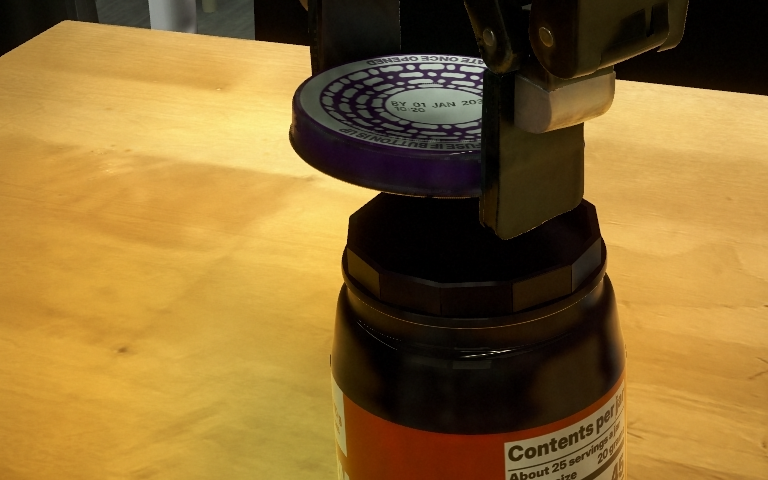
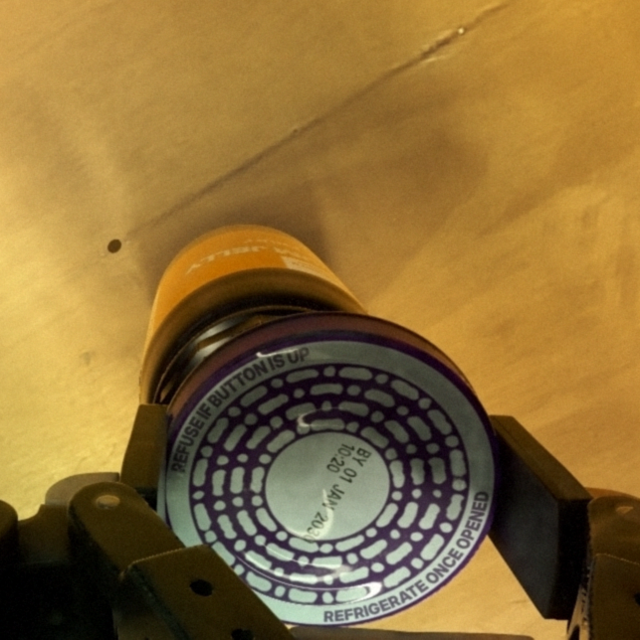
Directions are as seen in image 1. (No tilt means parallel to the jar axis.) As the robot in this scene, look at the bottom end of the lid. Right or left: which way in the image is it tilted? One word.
left
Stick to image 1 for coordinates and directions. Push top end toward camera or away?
toward
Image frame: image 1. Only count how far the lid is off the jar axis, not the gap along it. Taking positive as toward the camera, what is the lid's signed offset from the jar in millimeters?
-1.3 mm
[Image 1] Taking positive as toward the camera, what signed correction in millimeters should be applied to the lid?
+1.3 mm
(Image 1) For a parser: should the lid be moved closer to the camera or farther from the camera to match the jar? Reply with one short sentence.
It should be moved closer to the camera.
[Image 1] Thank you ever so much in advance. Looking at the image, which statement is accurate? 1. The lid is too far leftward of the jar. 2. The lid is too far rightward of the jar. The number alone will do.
1
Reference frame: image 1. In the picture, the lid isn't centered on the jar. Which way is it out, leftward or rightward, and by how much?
Leftward, 7.3 mm
